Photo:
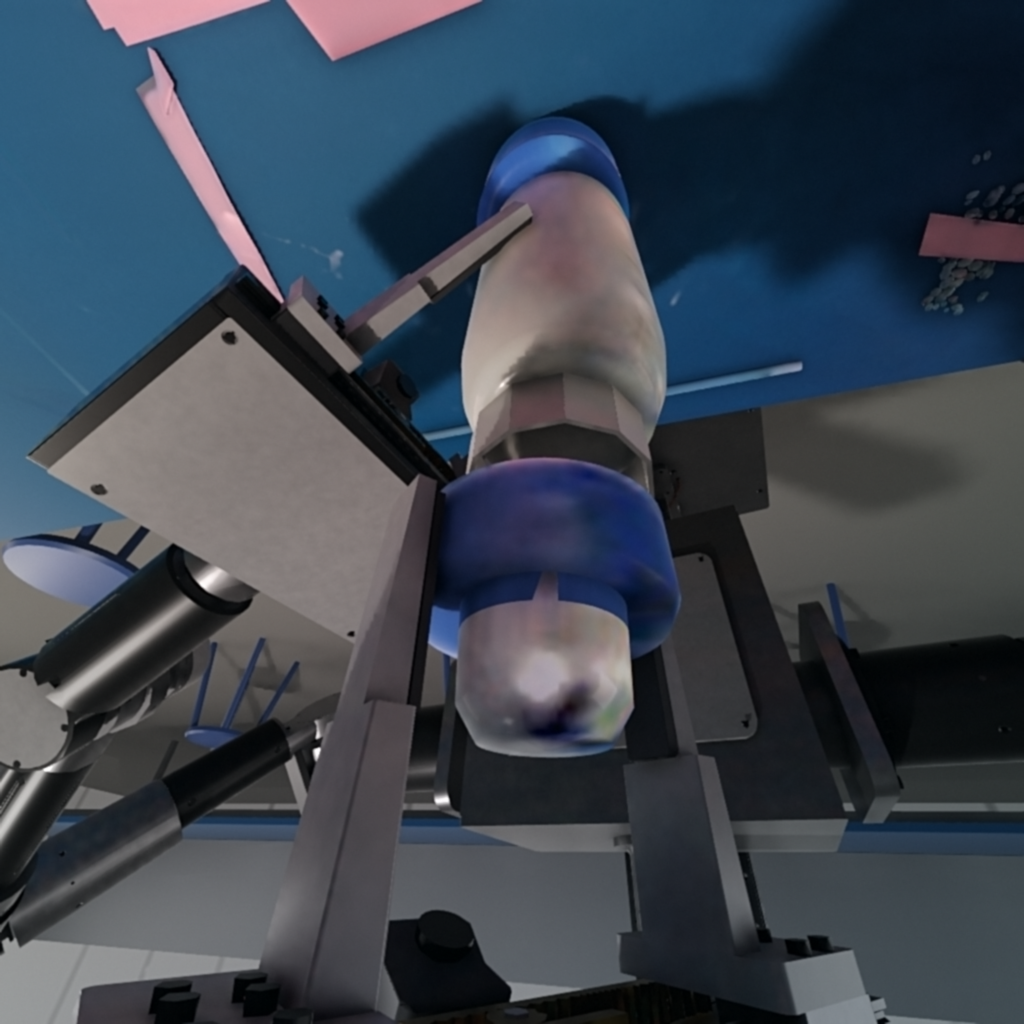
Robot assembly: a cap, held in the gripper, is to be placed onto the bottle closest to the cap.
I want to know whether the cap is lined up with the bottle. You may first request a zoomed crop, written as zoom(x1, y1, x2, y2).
zoom(180, 240, 790, 850)
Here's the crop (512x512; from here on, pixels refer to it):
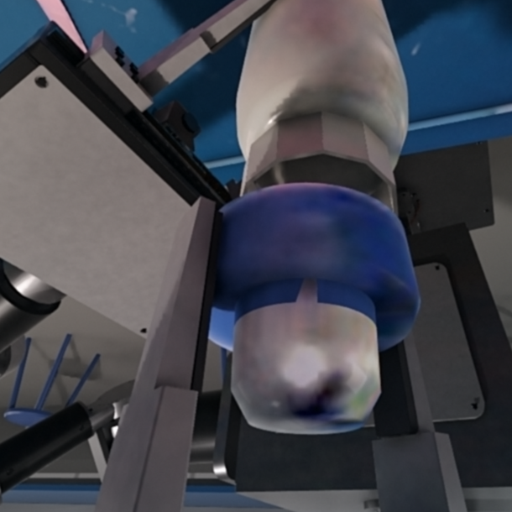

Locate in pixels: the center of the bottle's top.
[317, 213]

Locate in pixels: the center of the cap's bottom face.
[303, 250]

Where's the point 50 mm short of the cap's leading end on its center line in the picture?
[305, 433]

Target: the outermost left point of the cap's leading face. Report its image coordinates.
[206, 252]

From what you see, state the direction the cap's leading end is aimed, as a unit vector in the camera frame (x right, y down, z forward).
[0.03, -0.80, 0.60]

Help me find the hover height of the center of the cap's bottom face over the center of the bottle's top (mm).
18 mm

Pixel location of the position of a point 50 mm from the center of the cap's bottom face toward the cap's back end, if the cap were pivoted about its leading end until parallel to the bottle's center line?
[302, 429]

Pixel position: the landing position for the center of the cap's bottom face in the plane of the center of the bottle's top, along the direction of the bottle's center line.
[303, 207]

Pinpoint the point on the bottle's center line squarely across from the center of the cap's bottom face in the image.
[318, 257]

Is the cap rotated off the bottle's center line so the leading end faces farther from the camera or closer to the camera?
Closer

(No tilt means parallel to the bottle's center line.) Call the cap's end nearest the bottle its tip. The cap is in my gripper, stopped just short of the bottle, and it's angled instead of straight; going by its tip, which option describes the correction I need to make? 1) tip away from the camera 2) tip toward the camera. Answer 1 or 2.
1

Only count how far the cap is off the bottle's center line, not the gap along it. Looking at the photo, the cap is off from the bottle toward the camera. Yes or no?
Yes
